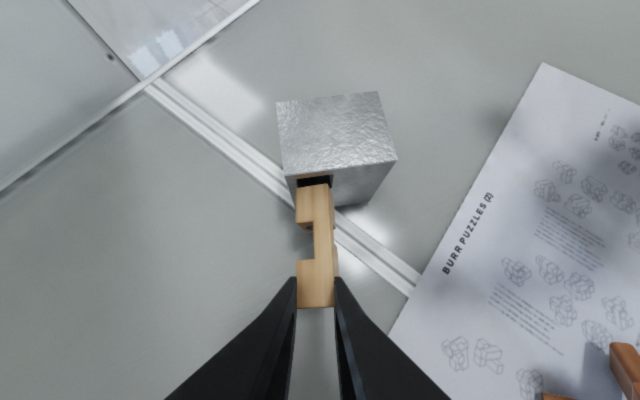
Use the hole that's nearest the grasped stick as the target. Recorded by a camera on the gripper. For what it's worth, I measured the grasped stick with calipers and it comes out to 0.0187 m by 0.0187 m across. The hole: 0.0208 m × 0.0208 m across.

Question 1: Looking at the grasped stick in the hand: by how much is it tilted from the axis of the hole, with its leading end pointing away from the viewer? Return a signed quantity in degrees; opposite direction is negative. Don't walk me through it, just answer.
7
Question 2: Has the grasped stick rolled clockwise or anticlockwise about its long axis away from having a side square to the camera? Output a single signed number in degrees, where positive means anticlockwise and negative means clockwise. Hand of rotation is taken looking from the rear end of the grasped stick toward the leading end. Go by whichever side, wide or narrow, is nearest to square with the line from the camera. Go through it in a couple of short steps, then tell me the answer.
Across its leading end, its midline runs from [300, 194] to [330, 189]
Square to the camera, that would run from [299, 192] to [331, 191]
So it's rolled about 13° anticlockwise
Final answer: 13
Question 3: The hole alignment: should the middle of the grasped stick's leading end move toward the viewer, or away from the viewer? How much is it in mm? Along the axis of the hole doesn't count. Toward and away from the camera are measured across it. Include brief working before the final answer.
Leading end at [315, 192], hole at [314, 184]
Gap along the axis ≈ 2.9 mm
Pushed straight in, it lands at [314, 187]
Its miss has a component of 3.4 px away from the viewer
Scale that way ≈ 0.65 px/mm
Offset = 3.4 / 0.65 = 5.2 mm
Final answer: 5.2 mm toward
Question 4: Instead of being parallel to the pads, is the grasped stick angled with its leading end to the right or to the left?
left
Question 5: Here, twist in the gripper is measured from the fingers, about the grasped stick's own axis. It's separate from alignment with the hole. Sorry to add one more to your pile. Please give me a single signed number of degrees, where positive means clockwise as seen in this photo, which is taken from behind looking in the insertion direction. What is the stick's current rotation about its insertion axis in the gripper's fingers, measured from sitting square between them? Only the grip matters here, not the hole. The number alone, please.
-13
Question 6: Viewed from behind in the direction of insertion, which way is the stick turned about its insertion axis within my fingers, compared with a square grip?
Anticlockwise
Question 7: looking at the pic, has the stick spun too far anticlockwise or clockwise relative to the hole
anticlockwise
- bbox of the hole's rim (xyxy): [295, 174, 333, 193]
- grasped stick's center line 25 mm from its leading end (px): [317, 232]
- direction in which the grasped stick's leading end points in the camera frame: [-0.04, -0.90, 0.43]
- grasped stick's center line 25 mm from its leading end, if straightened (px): [321, 233]
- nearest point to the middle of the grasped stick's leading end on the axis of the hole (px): [315, 188]
